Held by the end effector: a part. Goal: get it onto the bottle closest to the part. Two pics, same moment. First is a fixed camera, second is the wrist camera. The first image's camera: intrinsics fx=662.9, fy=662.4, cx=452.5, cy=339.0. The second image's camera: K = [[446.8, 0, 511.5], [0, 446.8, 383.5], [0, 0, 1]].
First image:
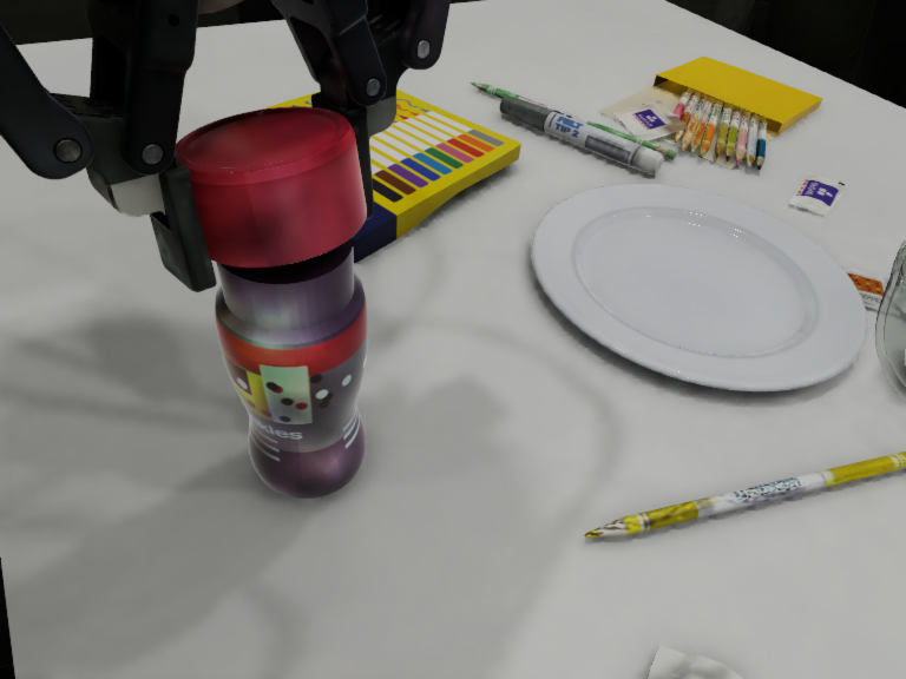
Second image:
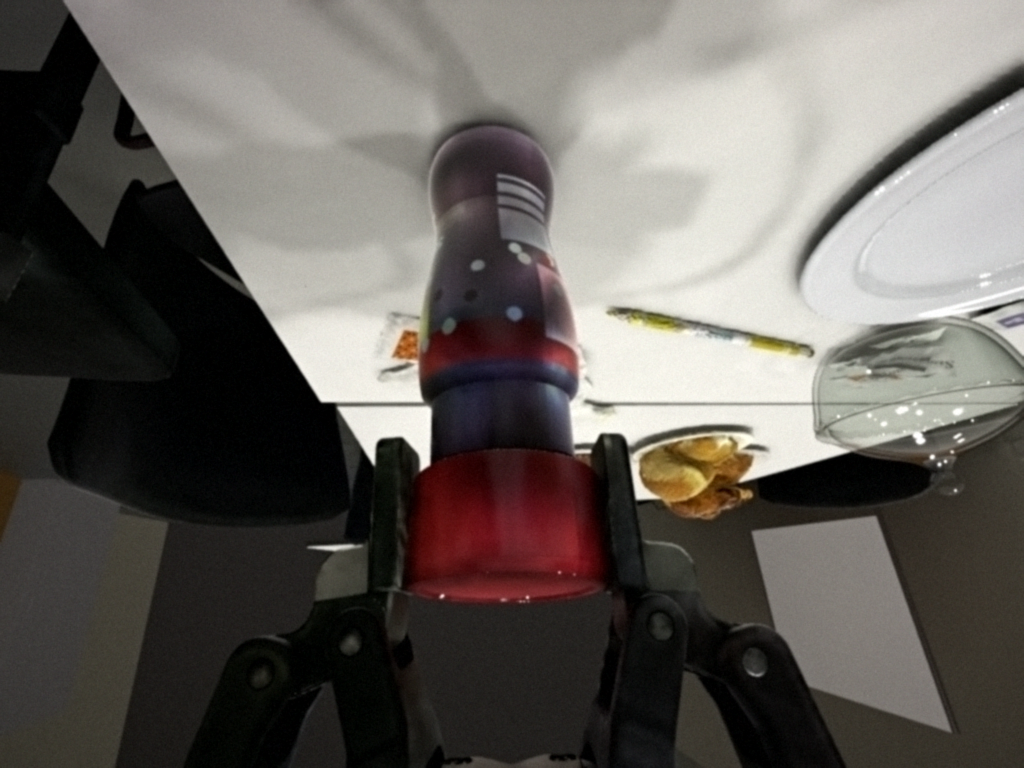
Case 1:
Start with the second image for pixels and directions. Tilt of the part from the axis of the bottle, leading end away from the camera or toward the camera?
away
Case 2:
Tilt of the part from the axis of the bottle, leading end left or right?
right
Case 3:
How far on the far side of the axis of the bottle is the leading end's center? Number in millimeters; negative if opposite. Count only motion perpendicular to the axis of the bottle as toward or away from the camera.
0
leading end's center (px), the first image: x=284, y=223
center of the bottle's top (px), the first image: x=285, y=240
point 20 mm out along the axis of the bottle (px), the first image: x=278, y=182
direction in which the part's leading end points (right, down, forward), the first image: [0.07, 0.79, 0.60]
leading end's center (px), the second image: x=506, y=485
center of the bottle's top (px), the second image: x=503, y=465
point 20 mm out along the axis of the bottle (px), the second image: x=507, y=538
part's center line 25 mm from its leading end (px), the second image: x=506, y=580
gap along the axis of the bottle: 6 mm
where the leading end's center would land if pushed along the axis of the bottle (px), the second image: x=505, y=465
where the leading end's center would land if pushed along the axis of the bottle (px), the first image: x=285, y=239
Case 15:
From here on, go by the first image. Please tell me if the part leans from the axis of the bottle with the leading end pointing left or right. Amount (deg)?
right, 7°
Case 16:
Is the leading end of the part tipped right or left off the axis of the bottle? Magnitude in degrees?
right, 7°
